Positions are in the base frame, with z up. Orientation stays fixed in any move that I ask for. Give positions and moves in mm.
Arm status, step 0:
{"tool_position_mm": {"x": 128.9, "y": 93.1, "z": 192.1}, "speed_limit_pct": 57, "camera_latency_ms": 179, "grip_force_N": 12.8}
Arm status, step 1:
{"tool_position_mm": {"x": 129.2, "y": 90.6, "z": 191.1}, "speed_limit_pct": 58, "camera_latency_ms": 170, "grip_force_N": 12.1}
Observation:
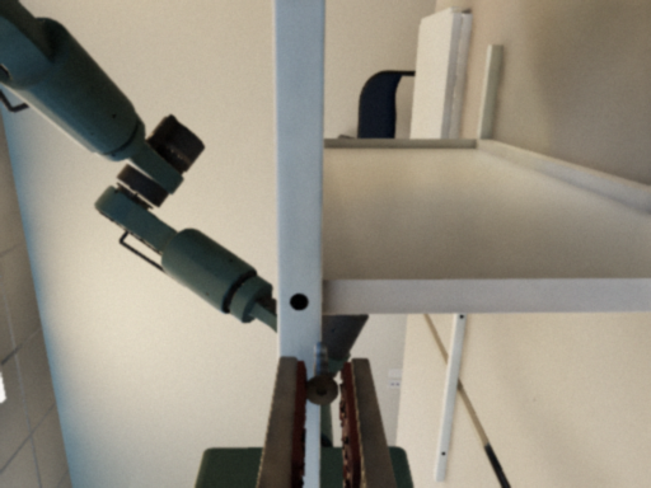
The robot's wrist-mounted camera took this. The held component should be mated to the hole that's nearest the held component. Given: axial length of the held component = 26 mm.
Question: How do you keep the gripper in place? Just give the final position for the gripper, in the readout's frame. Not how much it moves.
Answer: {"x": 129.2, "y": 90.6, "z": 191.1}
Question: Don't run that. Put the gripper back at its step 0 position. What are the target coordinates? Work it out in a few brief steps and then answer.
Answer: Now at {"x": 129.2, "y": 90.6, "z": 191.1}
Move by {"x": -0.3, "y": 2.5, "z": 1.0}
x: 129.2 - 0.3 = 128.9
y: 90.6 + 2.5 = 93.1
z: 191.1 + 1.0 = 192.1
=> {"x": 128.9, "y": 93.1, "z": 192.1}
